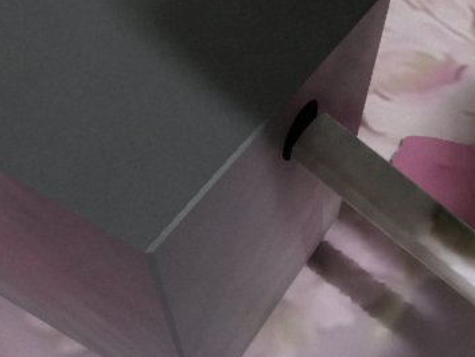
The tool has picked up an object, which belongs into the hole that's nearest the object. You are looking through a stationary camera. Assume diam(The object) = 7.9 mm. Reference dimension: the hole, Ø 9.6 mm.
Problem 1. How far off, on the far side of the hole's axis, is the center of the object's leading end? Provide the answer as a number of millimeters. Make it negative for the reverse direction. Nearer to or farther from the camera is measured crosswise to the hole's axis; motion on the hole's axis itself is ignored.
-2
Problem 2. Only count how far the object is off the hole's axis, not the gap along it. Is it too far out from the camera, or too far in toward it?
Too far in toward the camera, 2 mm.
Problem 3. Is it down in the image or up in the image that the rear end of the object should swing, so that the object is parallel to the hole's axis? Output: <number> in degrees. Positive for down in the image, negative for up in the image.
-10
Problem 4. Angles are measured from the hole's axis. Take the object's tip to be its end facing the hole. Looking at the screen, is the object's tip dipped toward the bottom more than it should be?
No
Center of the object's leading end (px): [308, 135]
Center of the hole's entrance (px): [300, 130]
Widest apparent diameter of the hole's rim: 68 px
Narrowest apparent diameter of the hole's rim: 20 px
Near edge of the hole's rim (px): [291, 125]
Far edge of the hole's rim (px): [309, 134]
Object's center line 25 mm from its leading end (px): [450, 248]
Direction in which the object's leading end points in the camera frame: [-0.78, -0.62, 0.05]
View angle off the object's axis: 77°
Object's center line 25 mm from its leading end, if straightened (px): [469, 220]
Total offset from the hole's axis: 2 mm
